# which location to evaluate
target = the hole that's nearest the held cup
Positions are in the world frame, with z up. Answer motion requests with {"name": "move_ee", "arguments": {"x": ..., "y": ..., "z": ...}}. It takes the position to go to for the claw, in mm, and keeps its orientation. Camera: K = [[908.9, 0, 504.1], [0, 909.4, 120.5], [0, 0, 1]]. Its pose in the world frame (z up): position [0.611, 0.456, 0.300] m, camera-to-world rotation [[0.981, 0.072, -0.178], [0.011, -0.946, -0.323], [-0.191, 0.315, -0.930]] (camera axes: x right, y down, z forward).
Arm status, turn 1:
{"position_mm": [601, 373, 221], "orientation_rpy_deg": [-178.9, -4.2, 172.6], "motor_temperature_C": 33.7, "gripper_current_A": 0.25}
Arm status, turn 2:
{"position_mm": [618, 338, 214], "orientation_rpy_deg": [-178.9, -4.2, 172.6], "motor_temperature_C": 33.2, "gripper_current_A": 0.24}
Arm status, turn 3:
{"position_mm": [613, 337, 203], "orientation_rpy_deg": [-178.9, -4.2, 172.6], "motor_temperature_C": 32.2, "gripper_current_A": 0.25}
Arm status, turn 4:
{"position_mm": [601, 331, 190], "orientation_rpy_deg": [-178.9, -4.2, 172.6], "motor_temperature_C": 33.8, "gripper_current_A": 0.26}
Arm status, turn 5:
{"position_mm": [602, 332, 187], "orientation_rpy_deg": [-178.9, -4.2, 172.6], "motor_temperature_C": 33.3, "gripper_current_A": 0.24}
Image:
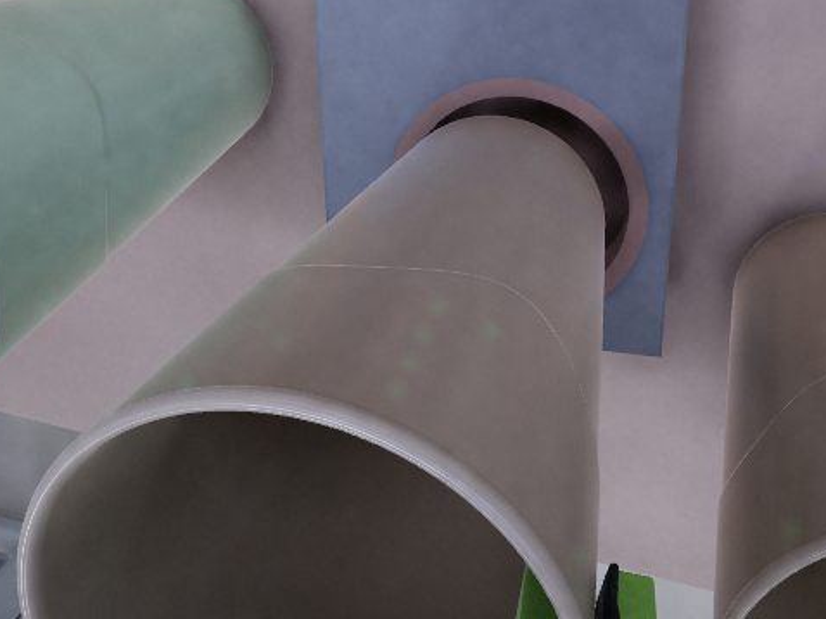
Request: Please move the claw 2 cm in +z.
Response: {"name": "move_ee", "arguments": {"x": 602, "y": 332, "z": 207}}

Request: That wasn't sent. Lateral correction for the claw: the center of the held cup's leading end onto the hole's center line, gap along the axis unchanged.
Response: {"name": "move_ee", "arguments": {"x": 606, "y": 334, "z": 187}}

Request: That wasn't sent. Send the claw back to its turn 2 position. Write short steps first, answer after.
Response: Now at [602, 332, 187]
Move by [16, 6, 27]
x: 602 + 16 = 618
y: 332 + 6 = 338
z: 187 + 27 = 214
Answer: {"name": "move_ee", "arguments": {"x": 618, "y": 338, "z": 214}}
